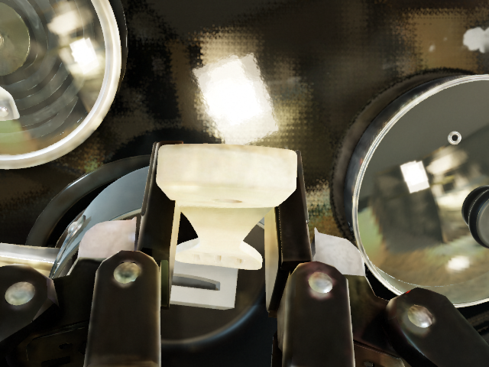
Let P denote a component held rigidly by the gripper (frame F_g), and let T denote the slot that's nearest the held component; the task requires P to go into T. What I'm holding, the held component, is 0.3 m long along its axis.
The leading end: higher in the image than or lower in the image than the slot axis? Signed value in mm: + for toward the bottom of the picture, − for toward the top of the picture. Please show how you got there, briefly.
Leading end at (216, 262), slot at (183, 280)
Gap along the axis ≈ 3.2 mm
Pushed straight in, it lands at (216, 262)
Its miss has a component of 18.2 px toward the top of the picture
Scale that way ≈ 1.39 px/mm
Offset = 18.2 / 1.39 = 13.1 mm
=> -13.1
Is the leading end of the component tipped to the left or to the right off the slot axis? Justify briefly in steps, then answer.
Leading end at (216, 262)
50 mm back along its center line: (217, 257)
If it were straight, that would be at (229, 253)
The difference has a component of 11.6 px to the left
At about 1.54 px/mm, that's 11.6 / 1.54 = 7.5 mm
Its tail end leans asin(7.5 / 50) = 9° that way, so its leading end points to the right
=> Right
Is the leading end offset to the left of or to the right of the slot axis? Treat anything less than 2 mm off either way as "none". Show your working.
Leading end at (216, 262), slot at (183, 280)
Gap along the axis ≈ 3.2 mm
Pushed straight in, it lands at (216, 262)
Its miss has a component of 32.4 px to the right
Scale that way ≈ 1.37 px/mm
Offset = 32.4 / 1.37 = 23.6 mm
=> Right
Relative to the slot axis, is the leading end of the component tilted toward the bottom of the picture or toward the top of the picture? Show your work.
Leading end at (216, 262)
50 mm back along its center line: (217, 257)
If it were straight, that would be at (229, 253)
The difference has a component of 4.0 px toward the bottom of the picture
At about 1.57 px/mm, that's 4.0 / 1.57 = 2.5 mm
Its tail end leans asin(2.5 / 50) = 3° that way, so its leading end points toward the top of the picture
=> Up
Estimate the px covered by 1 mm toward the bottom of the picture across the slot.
1.4
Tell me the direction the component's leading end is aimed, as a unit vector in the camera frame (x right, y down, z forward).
[-0.06, 0.21, 0.98]
